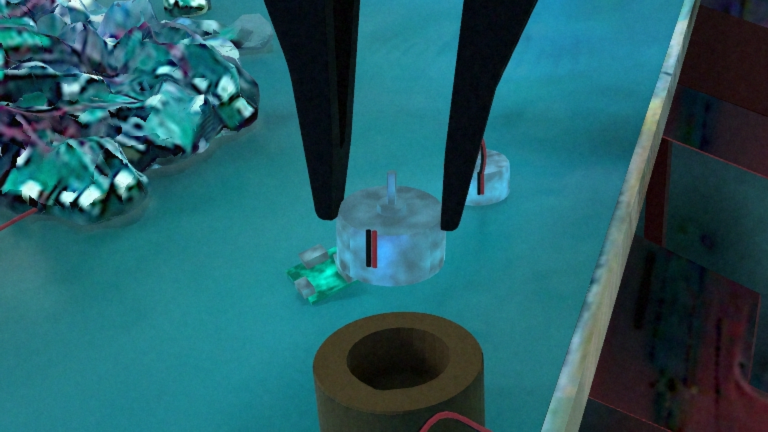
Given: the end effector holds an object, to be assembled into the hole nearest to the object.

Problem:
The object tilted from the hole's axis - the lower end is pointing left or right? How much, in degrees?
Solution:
4° left
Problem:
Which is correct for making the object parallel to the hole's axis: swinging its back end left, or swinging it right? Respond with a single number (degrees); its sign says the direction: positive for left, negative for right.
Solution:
4
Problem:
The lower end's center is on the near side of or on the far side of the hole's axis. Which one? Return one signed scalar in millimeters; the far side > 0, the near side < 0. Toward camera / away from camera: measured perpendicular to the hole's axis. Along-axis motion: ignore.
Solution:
0
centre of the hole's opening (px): [397, 357]
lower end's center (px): [390, 256]
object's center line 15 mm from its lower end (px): [391, 197]
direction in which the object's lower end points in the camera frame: [-0.01, 0.87, 0.49]
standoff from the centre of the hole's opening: 28 mm
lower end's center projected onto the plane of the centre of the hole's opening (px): [397, 358]
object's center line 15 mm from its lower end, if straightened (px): [386, 196]
